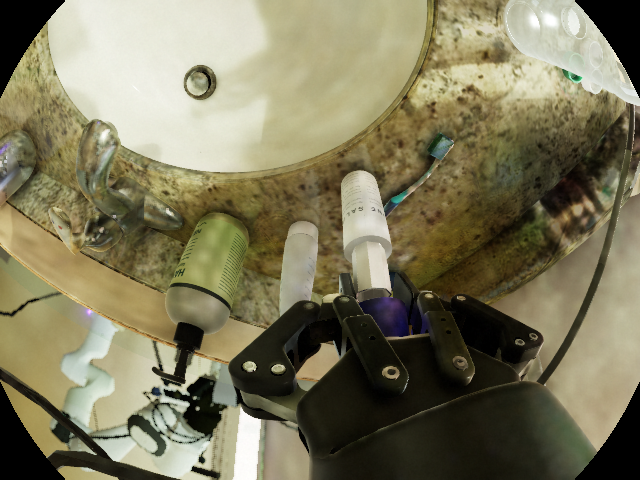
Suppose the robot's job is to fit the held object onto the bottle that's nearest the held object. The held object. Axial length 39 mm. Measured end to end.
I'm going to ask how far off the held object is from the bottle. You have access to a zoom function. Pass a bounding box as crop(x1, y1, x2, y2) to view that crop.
crop(320, 260, 420, 360)
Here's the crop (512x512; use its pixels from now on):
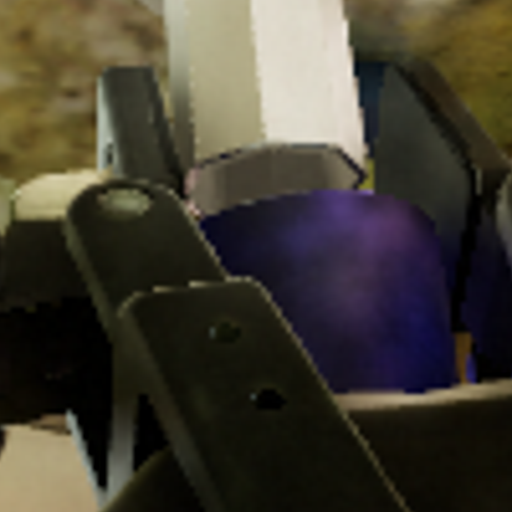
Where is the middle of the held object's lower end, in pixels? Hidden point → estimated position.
(297, 256)
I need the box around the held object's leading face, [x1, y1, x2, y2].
[155, 187, 436, 313]
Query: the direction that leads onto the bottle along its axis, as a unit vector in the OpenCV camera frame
[0.03, -0.74, 0.67]
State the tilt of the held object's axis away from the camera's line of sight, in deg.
65
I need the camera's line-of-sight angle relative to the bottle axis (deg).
62
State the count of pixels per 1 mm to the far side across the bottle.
3.8
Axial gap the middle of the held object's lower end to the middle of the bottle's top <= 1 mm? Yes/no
No
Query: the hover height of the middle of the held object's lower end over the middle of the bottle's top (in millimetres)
7
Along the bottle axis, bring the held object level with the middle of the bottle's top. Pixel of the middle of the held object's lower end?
(292, 209)
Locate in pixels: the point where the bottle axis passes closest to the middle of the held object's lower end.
(277, 235)
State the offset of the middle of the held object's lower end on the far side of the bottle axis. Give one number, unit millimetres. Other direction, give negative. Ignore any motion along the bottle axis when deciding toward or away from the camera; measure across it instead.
7
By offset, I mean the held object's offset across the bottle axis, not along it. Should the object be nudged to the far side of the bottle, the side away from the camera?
No
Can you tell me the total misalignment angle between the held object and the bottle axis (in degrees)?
1
